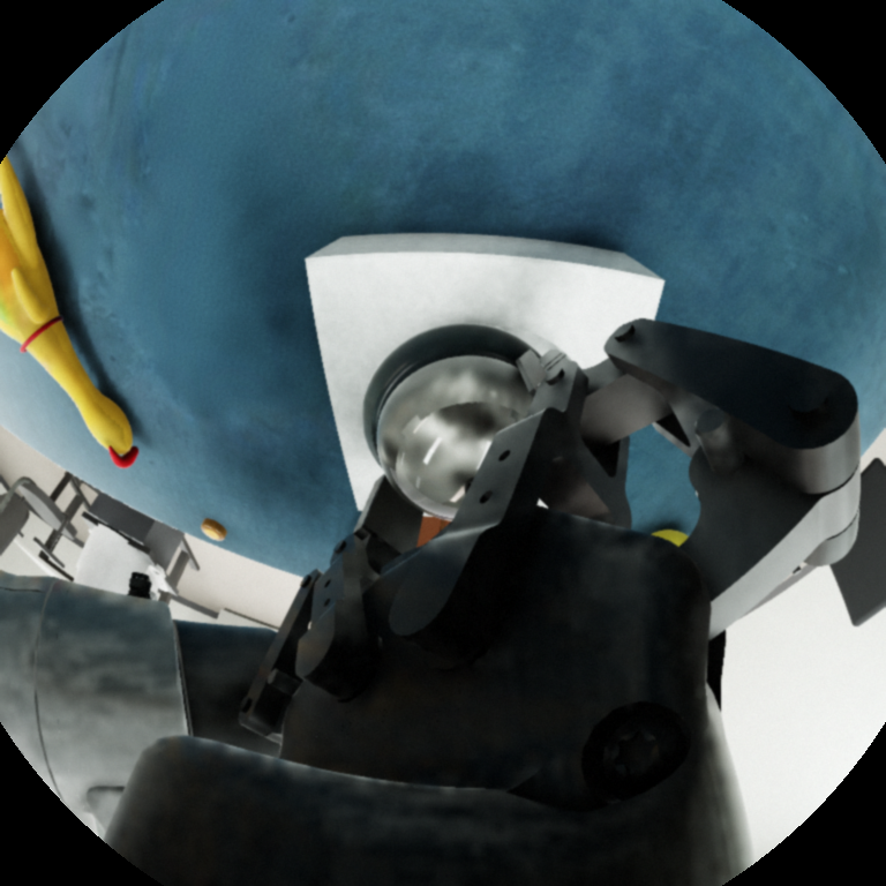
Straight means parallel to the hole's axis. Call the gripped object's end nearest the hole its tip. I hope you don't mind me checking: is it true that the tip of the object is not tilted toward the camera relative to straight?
Yes
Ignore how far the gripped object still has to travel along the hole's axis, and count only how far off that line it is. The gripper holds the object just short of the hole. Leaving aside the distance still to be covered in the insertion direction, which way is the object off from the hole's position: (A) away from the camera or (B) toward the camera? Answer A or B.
B
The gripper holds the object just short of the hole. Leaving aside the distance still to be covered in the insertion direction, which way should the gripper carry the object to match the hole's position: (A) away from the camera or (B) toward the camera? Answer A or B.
A
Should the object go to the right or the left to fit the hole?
It should go to the right.
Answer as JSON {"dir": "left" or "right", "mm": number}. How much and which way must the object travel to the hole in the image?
{"dir": "right", "mm": 12.4}
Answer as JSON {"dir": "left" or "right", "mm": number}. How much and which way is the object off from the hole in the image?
{"dir": "left", "mm": 12.4}
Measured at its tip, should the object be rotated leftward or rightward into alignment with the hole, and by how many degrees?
Rightward, 7°
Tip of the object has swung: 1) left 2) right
1
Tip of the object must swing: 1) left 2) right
2
